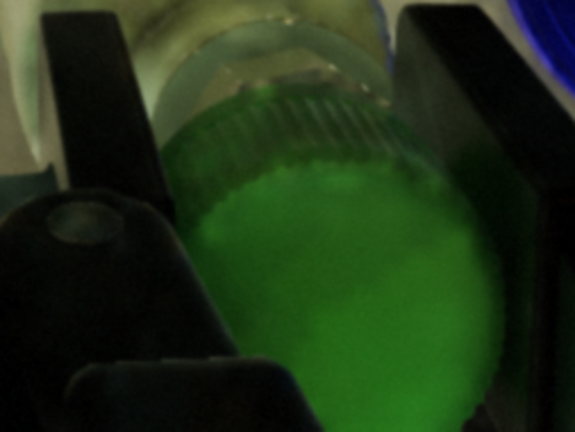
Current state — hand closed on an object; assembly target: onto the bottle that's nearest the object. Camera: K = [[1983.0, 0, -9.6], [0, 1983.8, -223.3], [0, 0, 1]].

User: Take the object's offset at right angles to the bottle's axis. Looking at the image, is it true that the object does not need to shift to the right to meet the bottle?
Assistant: No
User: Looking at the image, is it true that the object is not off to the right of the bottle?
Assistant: Yes
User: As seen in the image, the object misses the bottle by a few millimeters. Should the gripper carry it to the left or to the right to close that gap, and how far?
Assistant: To the right, 6.2 mm
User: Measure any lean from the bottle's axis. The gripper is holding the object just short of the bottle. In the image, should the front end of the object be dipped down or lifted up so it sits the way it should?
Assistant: down
